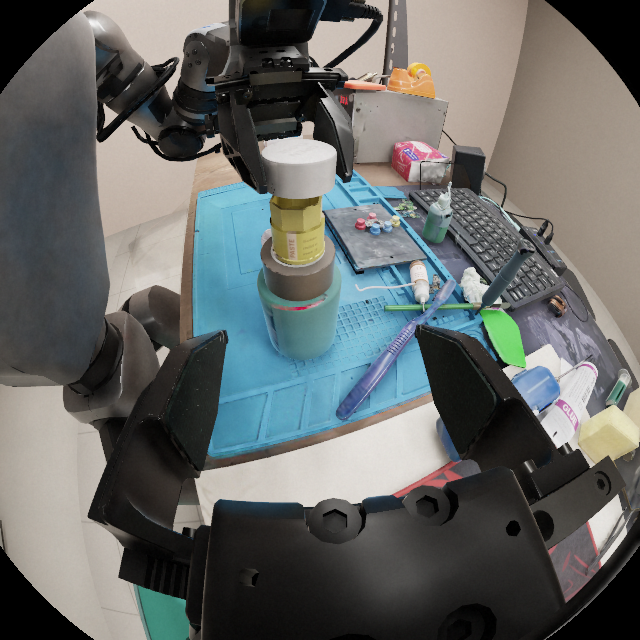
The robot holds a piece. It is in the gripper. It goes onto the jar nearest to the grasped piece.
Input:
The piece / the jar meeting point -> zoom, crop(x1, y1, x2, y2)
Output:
crop(240, 120, 390, 270)
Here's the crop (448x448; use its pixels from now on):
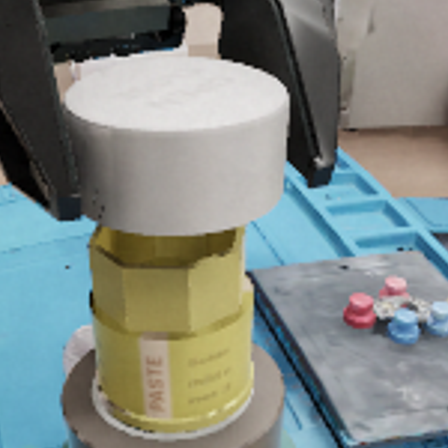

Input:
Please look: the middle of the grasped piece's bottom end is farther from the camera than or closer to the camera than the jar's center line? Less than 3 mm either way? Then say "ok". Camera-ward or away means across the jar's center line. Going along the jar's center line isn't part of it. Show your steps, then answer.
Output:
Bottom at (176,184), jar at (168,230)
Gap along the axis ≈ 16.2 mm
Pushed straight on, it lands at (179,266)
Its miss has a component of 36.3 px closer to the camera
Scale that way ≈ 2.65 px/mm
Offset = 36.3 / 2.65 = 13.7 mm
Answer: Closer

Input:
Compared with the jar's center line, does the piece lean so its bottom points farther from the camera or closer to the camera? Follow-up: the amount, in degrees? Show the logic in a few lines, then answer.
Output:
Bottom at (176,184)
10 mm back along its center line: (176,130)
If it were straight, that would be at (175,129)
The difference has a component of 0.6 px closer to the camera
At about 2.2 px/mm, that's 0.6 / 2.2 = 0.3 mm
Its back end leans asin(0.3 / 10) = 2° that way, so its bottom points farther from the camera
Answer: Farther, 2°

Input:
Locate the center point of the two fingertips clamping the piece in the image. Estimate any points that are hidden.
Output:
(201,191)

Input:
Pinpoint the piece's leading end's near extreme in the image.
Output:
(179,235)

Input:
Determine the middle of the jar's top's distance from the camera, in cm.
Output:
15.6 cm

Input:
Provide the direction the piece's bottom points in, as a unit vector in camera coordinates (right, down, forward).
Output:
[-0.03, 0.56, 0.83]

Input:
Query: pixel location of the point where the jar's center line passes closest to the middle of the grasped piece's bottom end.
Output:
(165,153)
